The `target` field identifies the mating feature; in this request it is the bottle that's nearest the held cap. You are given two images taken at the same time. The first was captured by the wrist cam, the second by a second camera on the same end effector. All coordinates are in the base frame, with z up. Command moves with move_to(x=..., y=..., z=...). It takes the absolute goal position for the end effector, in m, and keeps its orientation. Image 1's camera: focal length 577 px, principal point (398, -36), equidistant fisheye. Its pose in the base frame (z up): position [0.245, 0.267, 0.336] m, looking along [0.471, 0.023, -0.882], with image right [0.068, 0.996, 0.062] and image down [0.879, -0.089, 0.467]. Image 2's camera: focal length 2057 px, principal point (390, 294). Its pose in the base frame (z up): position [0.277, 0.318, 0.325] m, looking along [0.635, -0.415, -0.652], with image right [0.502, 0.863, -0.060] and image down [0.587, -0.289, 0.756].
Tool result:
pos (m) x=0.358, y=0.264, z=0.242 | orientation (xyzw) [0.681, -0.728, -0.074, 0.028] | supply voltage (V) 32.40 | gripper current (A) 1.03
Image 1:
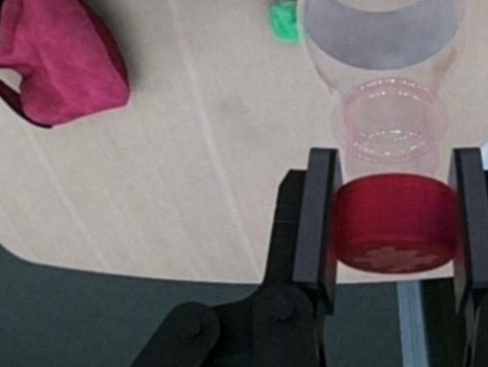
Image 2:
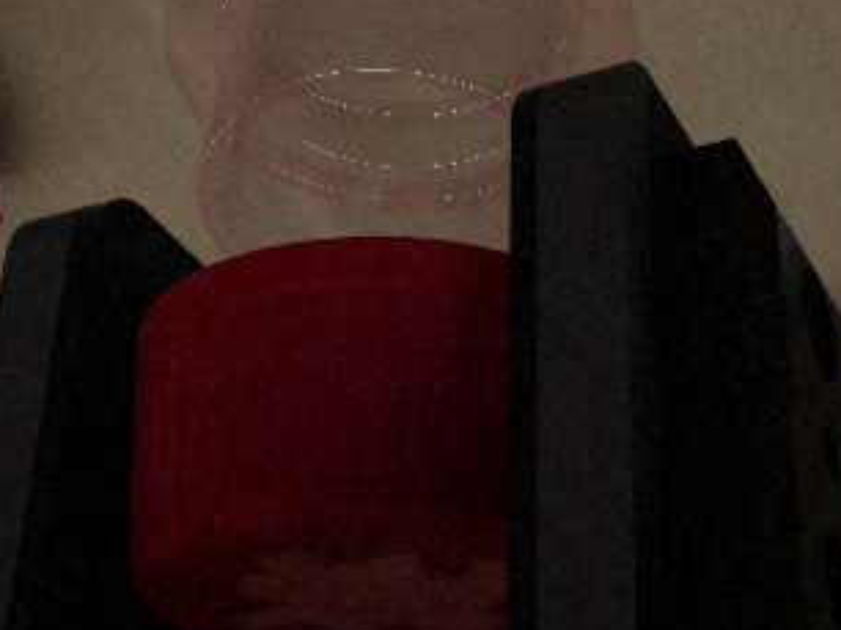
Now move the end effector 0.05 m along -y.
move_to(x=0.358, y=0.214, z=0.242)

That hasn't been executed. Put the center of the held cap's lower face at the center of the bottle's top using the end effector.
move_to(x=0.358, y=0.264, z=0.231)
